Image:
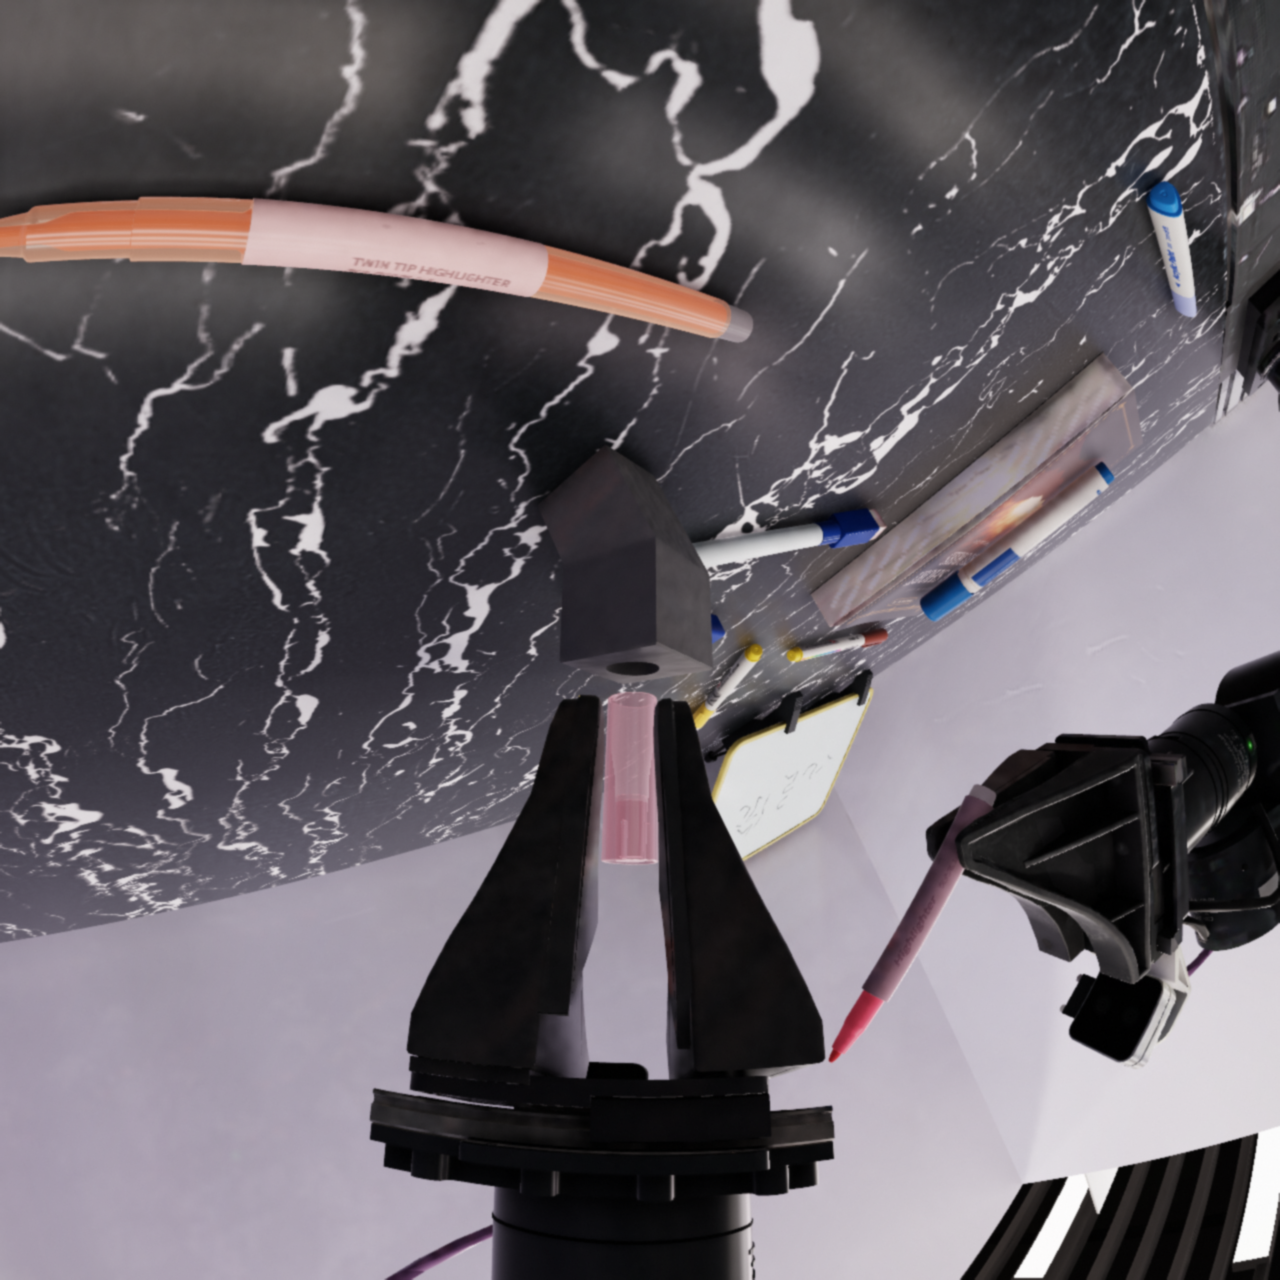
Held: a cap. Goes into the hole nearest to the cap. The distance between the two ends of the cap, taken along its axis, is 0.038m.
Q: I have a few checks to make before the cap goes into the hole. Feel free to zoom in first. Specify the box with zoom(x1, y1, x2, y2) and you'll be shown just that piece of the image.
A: zoom(480, 580, 820, 920)
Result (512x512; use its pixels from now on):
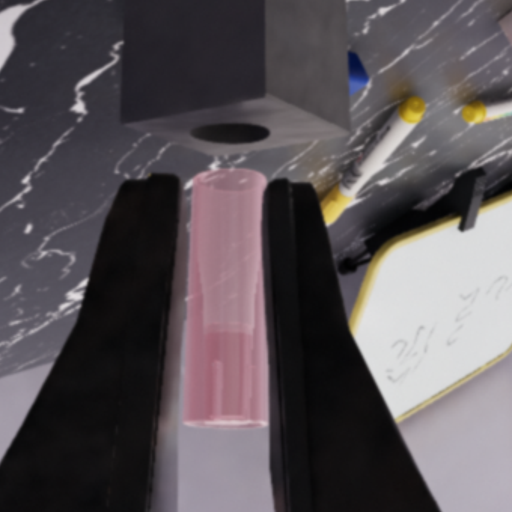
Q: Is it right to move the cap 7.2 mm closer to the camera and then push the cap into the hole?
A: No. That move goes the wrong way. Tilt the cap's back end 7 deg farther from the camera, pivoting on its leading end. Shift the cap 7.2 mm farther from the camera. Then guide it straight in.
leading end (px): [230, 180]
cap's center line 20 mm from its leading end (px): [228, 304]
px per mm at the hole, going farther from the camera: 1.5
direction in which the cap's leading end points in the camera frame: [0.01, -0.91, 0.42]
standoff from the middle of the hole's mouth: 9.5 mm
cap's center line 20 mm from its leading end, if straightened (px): [230, 306]
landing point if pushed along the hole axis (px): [231, 122]
